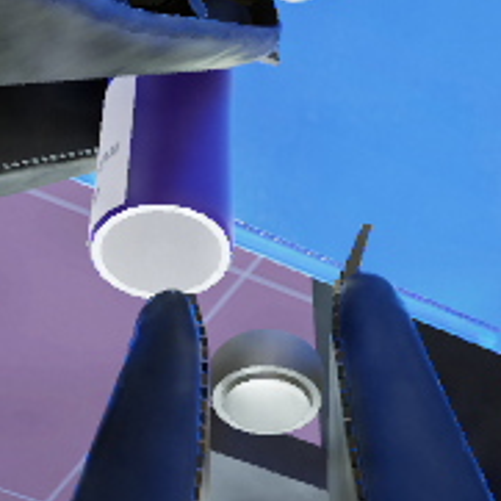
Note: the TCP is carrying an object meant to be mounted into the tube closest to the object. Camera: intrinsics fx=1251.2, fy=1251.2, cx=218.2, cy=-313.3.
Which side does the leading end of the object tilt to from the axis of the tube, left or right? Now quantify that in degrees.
0°
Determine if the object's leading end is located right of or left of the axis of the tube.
right
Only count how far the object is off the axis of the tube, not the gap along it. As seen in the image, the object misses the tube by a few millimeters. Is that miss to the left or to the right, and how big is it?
To the right, 8.9 mm
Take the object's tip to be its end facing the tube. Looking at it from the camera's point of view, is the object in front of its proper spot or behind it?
front
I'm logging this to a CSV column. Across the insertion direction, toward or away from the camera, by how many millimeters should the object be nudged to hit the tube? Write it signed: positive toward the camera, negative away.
-3.7
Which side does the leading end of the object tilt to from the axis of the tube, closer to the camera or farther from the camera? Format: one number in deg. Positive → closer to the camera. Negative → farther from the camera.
-1
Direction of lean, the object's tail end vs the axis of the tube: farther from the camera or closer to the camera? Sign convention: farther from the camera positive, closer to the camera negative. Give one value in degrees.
-1
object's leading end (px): [266, 363]
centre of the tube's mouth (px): [161, 252]
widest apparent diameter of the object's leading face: 112 px
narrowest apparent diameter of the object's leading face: 72 px
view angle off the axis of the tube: 52°
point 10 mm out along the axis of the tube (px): [153, 359]
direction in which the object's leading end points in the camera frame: [0.02, -0.46, 0.89]
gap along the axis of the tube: 12.5 mm
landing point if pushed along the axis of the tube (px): [264, 227]
